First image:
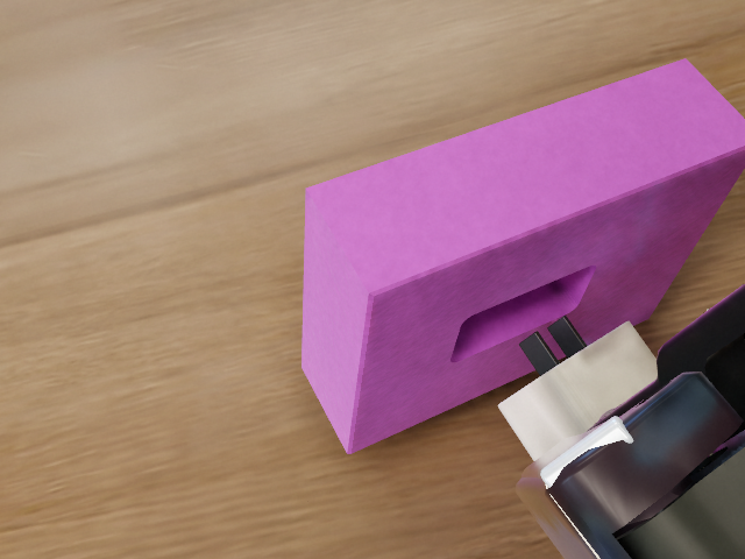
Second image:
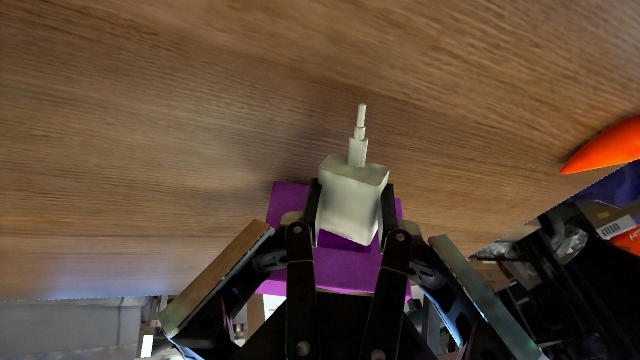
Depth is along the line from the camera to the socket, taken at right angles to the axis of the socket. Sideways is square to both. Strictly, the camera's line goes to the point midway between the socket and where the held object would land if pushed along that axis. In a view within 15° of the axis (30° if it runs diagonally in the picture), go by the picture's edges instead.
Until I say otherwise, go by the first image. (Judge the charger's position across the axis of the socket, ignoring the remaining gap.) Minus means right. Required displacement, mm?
1.7 mm
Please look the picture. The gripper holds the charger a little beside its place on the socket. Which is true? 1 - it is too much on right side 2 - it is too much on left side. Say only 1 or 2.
1
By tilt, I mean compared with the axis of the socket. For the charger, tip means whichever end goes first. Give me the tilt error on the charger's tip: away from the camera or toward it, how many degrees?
Toward the camera, 16°
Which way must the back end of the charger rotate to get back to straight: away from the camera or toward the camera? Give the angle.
Toward the camera, 16°
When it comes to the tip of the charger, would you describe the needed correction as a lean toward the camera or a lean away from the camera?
Away
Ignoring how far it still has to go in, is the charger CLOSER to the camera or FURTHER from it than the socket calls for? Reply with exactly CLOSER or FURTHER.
CLOSER
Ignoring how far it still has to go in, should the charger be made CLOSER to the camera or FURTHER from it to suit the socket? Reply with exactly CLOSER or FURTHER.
FURTHER
